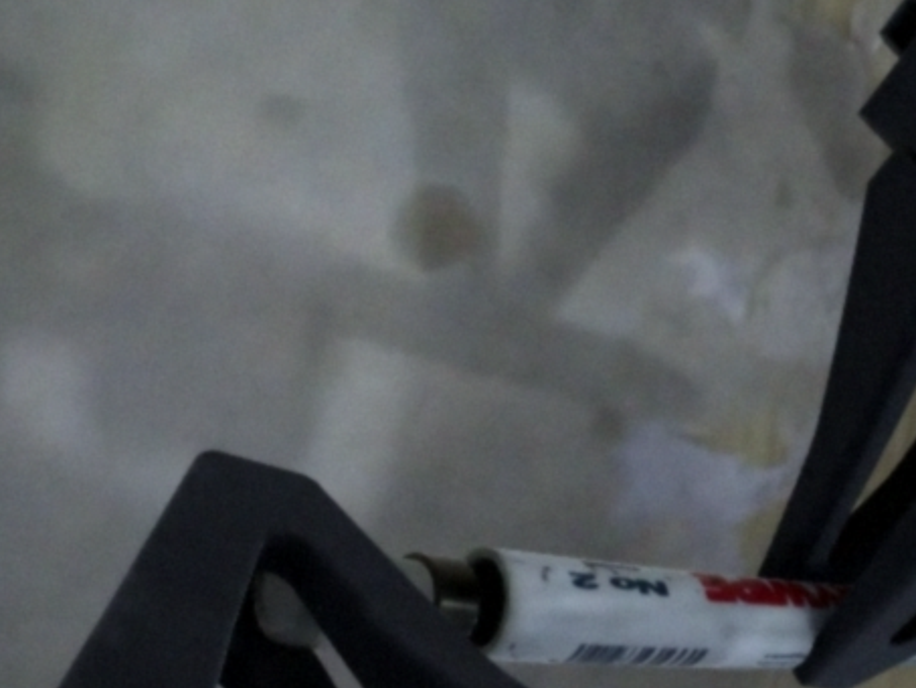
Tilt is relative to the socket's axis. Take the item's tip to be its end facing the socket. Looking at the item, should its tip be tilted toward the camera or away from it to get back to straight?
toward
